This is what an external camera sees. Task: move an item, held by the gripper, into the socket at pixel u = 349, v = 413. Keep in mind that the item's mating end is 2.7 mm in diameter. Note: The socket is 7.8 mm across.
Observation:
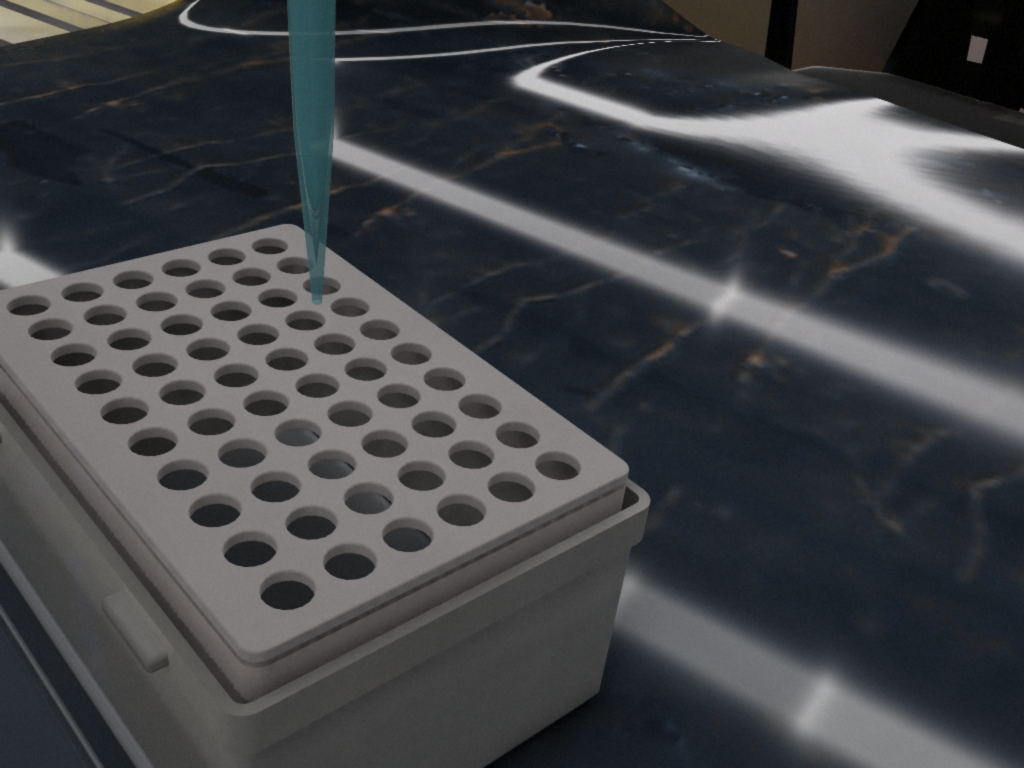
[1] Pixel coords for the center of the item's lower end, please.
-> (317, 302)
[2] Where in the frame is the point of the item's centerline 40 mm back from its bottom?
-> (313, 71)
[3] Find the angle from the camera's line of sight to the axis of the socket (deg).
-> 55°
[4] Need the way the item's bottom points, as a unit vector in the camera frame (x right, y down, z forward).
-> [-0.09, 0.81, 0.58]
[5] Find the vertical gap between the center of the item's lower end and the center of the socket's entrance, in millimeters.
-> 19.7 mm
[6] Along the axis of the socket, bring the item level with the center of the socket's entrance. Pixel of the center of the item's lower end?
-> (316, 398)
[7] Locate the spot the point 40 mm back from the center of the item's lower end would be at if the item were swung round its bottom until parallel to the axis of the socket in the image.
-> (319, 68)
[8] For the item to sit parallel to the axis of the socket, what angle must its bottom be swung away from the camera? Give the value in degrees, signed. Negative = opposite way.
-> -2
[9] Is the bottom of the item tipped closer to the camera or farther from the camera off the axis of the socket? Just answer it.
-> Farther
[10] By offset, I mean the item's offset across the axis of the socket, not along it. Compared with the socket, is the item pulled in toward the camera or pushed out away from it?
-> Pushed out
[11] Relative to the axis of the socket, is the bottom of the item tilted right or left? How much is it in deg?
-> Right, 1°
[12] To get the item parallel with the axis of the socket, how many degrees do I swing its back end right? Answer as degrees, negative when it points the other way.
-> 1
